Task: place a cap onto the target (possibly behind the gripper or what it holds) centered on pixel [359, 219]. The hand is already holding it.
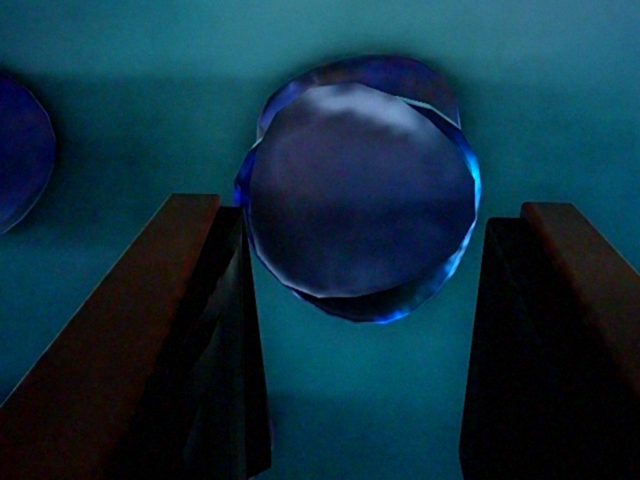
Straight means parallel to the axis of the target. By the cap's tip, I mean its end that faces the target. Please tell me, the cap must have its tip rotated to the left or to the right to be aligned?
To the right.

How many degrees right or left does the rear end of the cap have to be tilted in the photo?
2° left.

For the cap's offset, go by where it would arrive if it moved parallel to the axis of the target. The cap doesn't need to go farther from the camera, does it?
Yes, it does.

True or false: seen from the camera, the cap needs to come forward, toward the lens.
False
